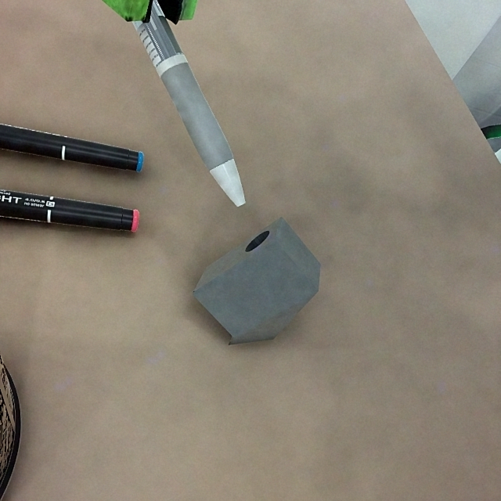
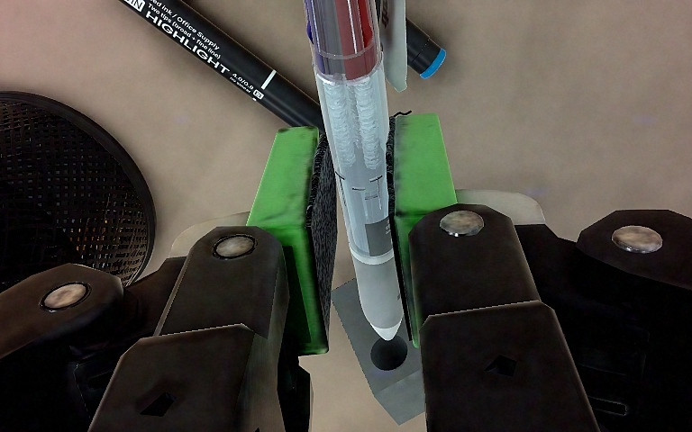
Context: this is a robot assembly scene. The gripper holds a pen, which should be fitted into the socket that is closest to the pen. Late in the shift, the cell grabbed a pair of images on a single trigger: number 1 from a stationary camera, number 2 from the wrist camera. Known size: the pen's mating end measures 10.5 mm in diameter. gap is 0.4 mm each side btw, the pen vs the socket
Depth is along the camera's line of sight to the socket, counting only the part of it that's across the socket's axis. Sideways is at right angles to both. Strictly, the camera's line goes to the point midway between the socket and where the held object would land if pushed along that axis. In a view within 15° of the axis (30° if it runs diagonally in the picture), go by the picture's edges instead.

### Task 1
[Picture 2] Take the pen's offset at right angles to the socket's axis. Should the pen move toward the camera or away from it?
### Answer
away
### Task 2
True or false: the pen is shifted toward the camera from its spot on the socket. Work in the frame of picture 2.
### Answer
True
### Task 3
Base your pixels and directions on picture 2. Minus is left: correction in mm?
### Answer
-2.6 mm
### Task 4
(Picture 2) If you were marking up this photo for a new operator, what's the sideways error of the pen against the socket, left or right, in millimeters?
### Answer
Right, 2.6 mm
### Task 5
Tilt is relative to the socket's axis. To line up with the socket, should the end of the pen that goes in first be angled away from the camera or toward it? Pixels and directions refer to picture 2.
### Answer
toward
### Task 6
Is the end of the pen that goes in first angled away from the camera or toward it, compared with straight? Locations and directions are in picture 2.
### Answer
away
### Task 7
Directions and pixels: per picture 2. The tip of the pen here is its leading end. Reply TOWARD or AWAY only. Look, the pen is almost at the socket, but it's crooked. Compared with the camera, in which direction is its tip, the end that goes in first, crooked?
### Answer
AWAY
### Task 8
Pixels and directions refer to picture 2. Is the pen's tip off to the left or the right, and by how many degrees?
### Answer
The left, 10°
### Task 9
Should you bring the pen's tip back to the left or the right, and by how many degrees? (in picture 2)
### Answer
The right, 10°
